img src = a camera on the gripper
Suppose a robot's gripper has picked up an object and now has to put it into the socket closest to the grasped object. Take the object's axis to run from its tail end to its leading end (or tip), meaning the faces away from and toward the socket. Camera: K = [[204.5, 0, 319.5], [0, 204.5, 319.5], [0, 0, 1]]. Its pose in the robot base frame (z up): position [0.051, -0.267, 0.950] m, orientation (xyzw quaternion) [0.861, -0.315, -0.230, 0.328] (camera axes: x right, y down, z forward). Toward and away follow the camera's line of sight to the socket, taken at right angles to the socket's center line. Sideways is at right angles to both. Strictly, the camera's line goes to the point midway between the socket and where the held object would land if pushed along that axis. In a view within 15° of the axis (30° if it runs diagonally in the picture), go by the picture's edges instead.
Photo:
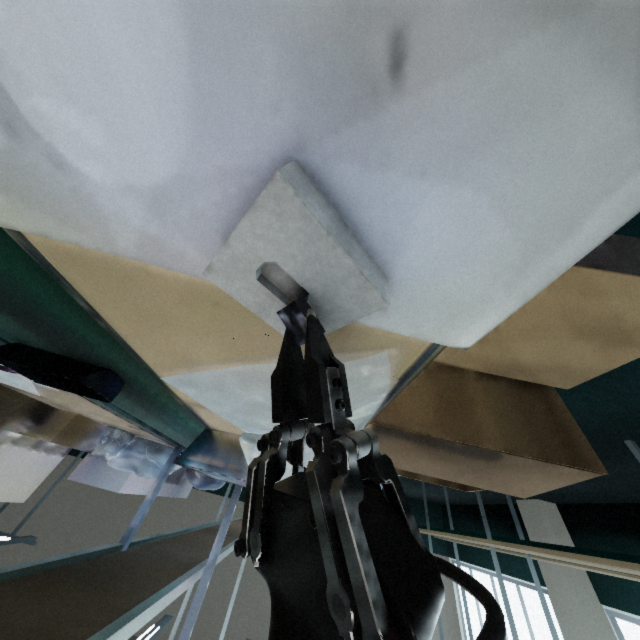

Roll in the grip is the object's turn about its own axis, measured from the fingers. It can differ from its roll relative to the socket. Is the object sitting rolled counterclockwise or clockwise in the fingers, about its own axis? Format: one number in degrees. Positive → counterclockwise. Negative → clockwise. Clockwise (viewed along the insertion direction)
+1
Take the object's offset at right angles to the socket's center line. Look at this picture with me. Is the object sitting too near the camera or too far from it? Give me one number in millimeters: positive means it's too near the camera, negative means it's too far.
-10 mm
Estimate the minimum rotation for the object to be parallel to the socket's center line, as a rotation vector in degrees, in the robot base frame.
[25, 3, 0]
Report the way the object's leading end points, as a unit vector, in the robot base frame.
[0.06, -0.42, -0.91]
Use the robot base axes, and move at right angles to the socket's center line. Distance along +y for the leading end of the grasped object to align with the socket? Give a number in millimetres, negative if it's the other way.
+24
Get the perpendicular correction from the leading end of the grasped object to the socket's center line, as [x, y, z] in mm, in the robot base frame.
[0.1, 24.2, 0.0]
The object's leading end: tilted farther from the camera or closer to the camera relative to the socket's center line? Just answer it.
farther
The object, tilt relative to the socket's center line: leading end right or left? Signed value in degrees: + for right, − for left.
+24
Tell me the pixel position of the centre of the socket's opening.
(282, 286)
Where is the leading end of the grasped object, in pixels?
(307, 316)
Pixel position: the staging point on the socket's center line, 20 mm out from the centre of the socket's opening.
(271, 307)
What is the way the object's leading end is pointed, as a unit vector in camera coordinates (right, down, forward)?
[0.50, -0.42, 0.76]
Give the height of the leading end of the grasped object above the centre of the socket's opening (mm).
6 mm
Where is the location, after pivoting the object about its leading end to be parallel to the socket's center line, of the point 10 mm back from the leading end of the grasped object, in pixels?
(304, 327)
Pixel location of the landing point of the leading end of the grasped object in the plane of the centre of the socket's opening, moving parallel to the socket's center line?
(309, 310)
